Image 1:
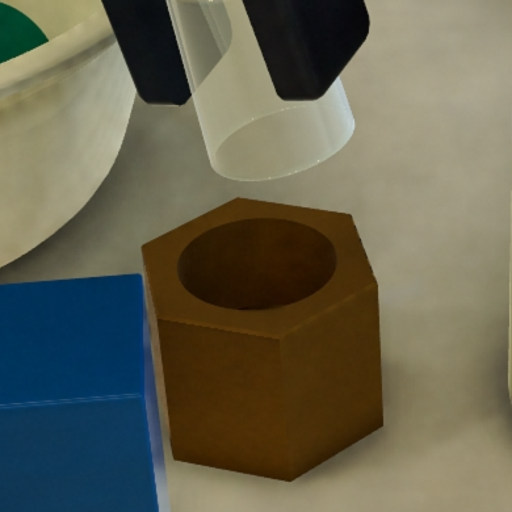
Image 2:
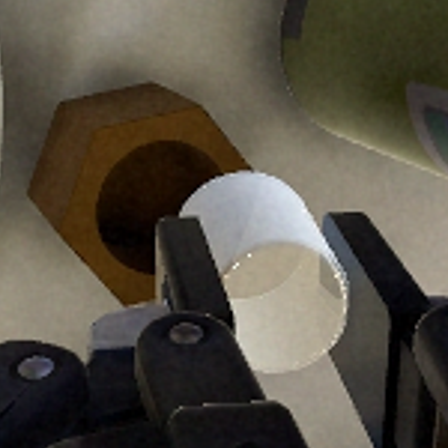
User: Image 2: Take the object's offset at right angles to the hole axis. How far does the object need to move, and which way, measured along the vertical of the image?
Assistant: 0.9 mm toward the bottom
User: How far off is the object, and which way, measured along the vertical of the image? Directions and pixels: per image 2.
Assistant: 0.9 mm toward the top
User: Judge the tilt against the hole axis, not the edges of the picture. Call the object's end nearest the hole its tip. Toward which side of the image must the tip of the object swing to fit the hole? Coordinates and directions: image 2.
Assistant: Left
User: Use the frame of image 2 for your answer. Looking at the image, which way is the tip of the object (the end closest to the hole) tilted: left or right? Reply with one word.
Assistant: right
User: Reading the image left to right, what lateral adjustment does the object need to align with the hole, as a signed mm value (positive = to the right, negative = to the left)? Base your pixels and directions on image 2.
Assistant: -6.2 mm
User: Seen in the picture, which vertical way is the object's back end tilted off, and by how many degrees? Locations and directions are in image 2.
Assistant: Down, 2°
